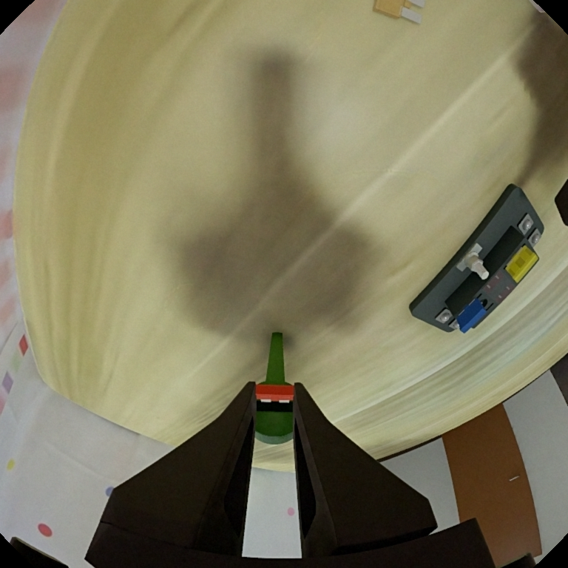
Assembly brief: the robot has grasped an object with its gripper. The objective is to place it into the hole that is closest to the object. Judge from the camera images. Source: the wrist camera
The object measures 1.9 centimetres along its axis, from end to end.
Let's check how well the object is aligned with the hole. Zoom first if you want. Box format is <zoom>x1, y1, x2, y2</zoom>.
<zoom>220, 360, 320, 460</zoom>
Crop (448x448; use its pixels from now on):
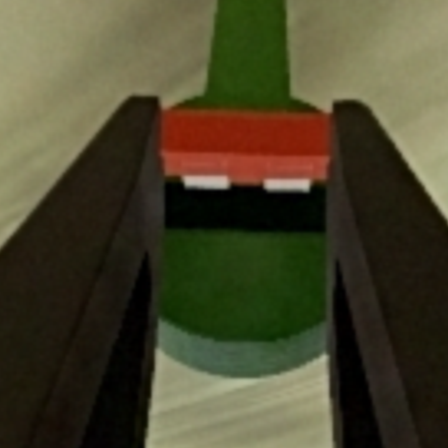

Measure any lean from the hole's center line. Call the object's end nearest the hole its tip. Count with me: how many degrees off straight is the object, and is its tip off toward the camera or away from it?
10 degrees, away from the camera.

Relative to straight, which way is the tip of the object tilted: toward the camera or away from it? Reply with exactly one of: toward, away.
away

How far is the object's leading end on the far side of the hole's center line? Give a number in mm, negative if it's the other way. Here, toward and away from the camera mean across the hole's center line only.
-0.2

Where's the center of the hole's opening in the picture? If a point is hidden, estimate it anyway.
[243, 208]

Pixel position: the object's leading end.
[246, 186]

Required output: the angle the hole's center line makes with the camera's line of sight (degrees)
24

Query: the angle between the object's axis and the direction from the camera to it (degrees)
16

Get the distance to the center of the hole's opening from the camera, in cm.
13.6 cm

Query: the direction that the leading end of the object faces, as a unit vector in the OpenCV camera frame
[-0.02, 0.66, 0.75]

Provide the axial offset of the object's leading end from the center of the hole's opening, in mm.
6.3

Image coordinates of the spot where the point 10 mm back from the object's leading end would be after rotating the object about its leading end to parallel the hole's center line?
[246, 145]

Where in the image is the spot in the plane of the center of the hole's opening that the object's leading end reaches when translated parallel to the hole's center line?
[247, 209]
